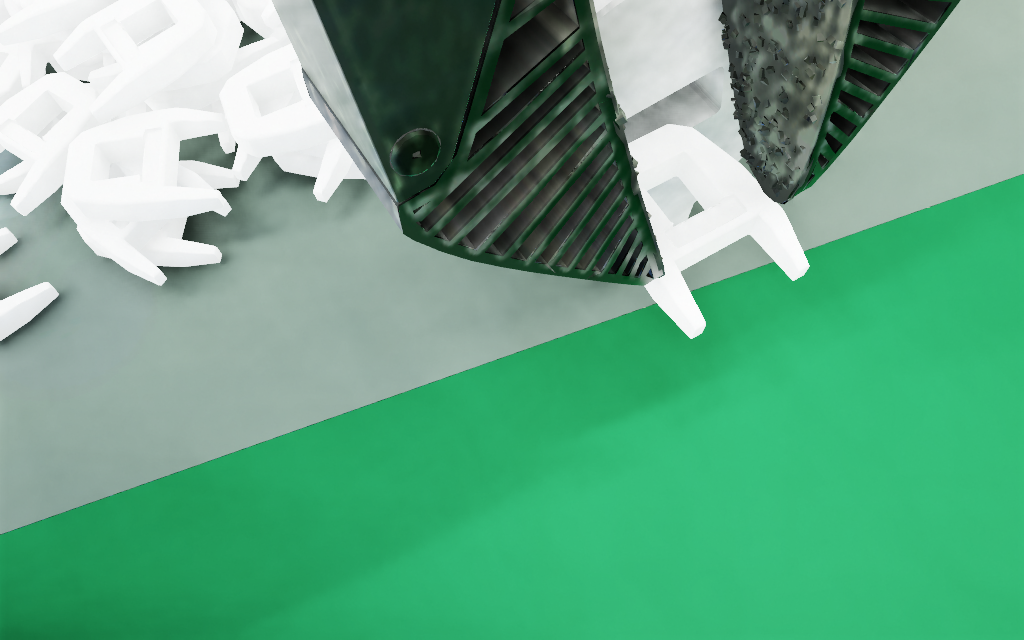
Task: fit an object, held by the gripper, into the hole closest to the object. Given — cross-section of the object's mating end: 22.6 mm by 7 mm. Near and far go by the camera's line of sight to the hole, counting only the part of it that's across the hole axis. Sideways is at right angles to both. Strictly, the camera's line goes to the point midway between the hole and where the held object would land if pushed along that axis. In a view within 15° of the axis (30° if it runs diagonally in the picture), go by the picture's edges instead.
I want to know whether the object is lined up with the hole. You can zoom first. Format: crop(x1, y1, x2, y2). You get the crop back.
crop(510, 0, 860, 350)
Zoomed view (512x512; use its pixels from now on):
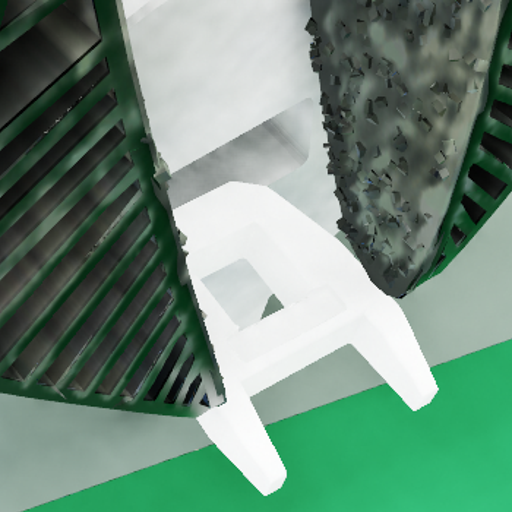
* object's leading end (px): (183,218)
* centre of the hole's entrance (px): (208,187)
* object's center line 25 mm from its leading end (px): (325,397)
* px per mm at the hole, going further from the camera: 4.9
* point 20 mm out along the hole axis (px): (322,314)
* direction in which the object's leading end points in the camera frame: [-0.52, -0.78, 0.35]
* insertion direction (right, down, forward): [-0.50, -0.73, 0.46]
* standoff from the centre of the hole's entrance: 2.0 mm
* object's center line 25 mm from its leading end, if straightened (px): (327,383)
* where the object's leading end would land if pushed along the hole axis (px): (173,206)

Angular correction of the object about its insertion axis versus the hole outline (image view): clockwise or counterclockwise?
counterclockwise

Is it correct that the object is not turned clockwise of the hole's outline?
No

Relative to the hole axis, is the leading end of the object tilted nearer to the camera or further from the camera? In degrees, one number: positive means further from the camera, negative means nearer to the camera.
-6.8

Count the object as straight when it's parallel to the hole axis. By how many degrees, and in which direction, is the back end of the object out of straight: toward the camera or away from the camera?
6.8°, away from the camera

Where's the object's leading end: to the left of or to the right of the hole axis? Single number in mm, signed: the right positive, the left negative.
-4.1

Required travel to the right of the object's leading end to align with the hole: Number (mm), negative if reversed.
4.1

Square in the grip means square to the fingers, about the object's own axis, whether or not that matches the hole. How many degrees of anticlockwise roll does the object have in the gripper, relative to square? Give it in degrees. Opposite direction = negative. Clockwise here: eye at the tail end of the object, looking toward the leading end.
-8.1
